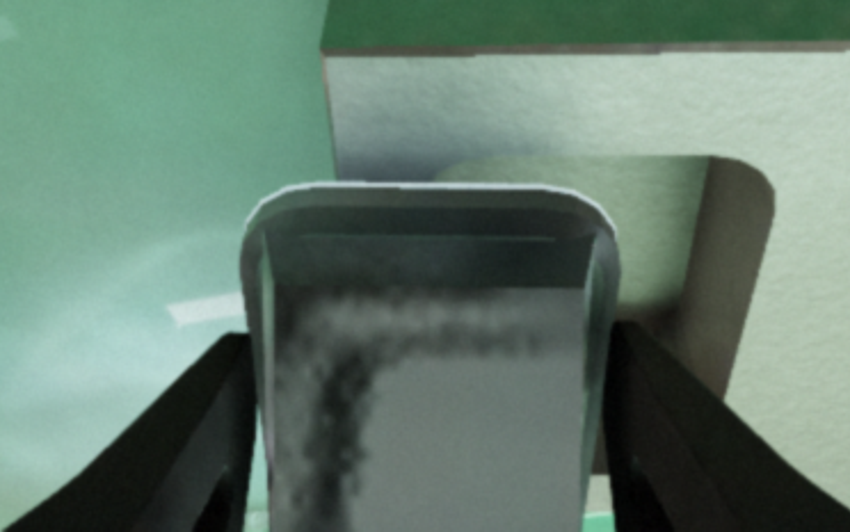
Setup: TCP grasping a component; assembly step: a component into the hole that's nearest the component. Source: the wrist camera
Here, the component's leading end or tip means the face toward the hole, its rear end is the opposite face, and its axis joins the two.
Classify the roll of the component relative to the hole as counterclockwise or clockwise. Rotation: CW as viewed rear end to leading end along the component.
Clockwise
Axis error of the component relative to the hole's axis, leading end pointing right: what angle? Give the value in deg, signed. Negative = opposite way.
-1
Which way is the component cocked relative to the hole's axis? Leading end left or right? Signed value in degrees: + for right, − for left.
-1
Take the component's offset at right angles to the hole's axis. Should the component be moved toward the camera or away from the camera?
away from the camera
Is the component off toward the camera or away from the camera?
toward the camera
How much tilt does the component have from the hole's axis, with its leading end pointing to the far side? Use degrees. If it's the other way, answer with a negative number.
5
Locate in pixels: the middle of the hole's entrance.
(580, 340)
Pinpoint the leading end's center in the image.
(428, 384)
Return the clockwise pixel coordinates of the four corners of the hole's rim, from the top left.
(414, 156), (791, 154), (703, 476), (430, 473)
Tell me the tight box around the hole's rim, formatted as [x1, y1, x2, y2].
[414, 154, 791, 476]
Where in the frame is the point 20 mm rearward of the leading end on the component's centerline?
(426, 523)
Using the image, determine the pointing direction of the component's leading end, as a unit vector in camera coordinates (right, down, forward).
[0.03, -0.52, 0.85]
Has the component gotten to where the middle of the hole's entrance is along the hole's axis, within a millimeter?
No
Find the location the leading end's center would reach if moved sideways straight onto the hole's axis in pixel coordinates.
(588, 399)
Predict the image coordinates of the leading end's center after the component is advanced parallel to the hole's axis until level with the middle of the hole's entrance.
(430, 326)
